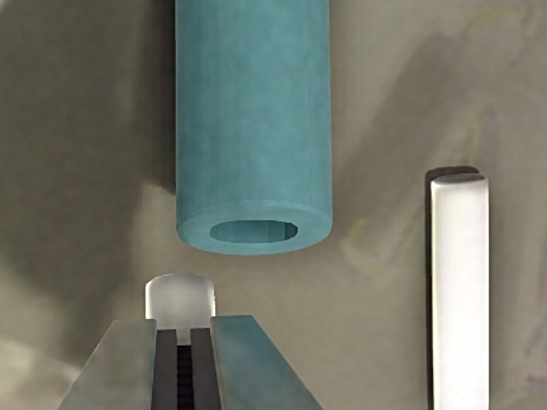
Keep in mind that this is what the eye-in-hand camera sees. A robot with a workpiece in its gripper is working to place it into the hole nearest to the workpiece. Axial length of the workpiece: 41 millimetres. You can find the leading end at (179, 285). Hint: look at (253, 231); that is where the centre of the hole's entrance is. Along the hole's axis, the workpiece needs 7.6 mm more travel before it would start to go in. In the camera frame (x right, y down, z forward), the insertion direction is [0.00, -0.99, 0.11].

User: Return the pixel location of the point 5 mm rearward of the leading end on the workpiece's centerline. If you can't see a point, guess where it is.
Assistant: (181, 323)
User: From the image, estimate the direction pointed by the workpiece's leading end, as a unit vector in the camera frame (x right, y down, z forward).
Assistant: [-0.03, -0.94, 0.35]
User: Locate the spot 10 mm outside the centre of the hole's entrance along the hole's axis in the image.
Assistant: (254, 314)
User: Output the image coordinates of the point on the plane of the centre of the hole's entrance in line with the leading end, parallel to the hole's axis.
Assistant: (179, 220)
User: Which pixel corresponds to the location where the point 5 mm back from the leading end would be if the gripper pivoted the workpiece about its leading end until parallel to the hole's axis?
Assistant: (179, 327)
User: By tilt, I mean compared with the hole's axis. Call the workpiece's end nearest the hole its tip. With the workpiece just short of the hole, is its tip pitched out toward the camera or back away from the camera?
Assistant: Back away from the camera
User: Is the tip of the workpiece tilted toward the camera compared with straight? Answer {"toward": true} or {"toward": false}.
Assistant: {"toward": false}
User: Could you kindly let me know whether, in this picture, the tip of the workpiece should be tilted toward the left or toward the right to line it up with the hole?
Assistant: The tip should be tilted toward the right.
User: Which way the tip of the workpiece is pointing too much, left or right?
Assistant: It points too much to the left.
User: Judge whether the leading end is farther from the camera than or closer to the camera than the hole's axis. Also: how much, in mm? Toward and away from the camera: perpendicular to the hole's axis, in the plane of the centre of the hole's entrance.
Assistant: 4.5 mm closer
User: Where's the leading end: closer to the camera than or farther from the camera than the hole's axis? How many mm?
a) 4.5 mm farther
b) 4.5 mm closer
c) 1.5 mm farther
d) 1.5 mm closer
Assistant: b
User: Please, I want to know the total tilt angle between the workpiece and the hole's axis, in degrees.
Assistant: 14.4
